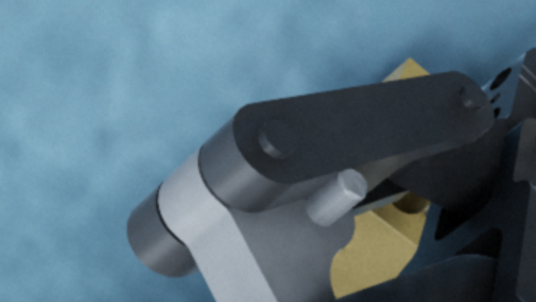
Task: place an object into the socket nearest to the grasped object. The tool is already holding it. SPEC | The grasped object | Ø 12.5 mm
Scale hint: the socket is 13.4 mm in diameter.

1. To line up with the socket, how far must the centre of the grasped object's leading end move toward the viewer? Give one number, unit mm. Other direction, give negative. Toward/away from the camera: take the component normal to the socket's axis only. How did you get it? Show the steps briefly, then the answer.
Leading end at (431, 215), socket at (405, 189)
Gap along the axis ≈ 1.8 mm
Pushed straight in, it lands at (426, 219)
Its miss has a component of 0.3 px away from the viewer
Scale that way ≈ 2.82 px/mm
Offset = 0.3 / 2.82 = 0.1 mm
Answer: 0.1

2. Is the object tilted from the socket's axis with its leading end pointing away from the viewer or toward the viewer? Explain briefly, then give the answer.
If it were straight, the object would be seen about 47° from end-on
It's seen about 58° from end-on
Its tail end leans 58 - 47 = 11° away from the viewer, so its leading end points toward the viewer
Answer: toward

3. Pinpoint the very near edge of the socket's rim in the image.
(389, 200)
